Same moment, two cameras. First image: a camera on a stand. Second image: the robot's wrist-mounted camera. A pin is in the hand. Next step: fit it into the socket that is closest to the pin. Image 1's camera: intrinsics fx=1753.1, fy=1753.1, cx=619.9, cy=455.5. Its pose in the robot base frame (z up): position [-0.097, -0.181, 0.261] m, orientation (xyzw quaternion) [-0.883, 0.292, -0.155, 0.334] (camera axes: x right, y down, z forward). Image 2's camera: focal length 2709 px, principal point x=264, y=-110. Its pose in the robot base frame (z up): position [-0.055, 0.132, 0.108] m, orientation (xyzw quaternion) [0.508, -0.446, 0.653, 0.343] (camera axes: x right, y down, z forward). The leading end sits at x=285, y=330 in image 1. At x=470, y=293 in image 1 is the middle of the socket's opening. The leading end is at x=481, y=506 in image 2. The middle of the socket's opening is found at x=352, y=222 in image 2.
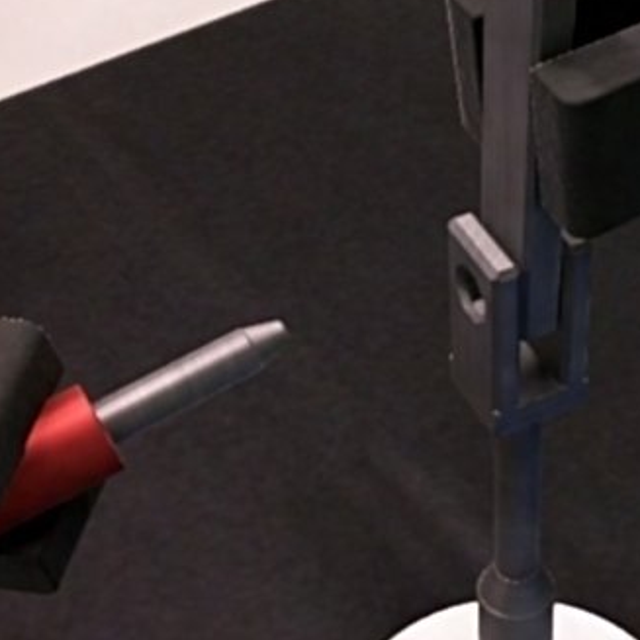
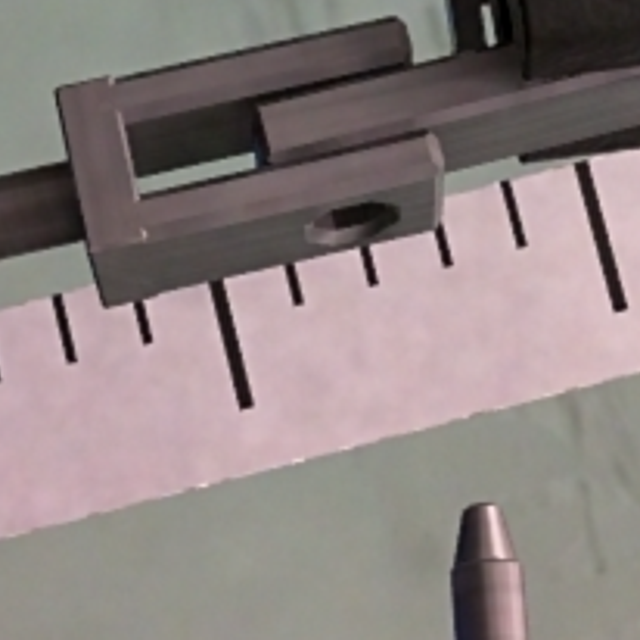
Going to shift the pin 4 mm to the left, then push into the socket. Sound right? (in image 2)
Not yet. Tilt the pin's rear end 10° to the right, pivoting on its leading end. Then make that move, and push it straight in.
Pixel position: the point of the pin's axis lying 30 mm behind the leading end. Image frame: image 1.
x=29, y=464
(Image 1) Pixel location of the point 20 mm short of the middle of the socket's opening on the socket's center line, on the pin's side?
x=309, y=350
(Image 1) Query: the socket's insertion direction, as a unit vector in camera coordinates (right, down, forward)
[0.86, -0.35, 0.38]
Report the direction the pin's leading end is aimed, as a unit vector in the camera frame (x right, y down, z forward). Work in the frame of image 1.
[0.84, -0.48, 0.26]
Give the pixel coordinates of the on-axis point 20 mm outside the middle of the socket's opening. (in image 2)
x=420, y=488
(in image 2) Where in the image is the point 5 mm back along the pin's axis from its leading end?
x=487, y=580
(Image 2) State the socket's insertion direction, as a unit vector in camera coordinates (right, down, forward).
[-0.22, -0.85, 0.48]
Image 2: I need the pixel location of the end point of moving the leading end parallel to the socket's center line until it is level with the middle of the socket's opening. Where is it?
x=402, y=209
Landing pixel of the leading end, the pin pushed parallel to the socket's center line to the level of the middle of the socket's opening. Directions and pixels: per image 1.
x=469, y=267
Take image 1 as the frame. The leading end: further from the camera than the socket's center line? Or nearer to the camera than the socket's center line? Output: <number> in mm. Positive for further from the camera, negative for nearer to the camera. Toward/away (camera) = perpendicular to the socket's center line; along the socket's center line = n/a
-2
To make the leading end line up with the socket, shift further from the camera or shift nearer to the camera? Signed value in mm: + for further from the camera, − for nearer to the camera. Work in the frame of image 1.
2
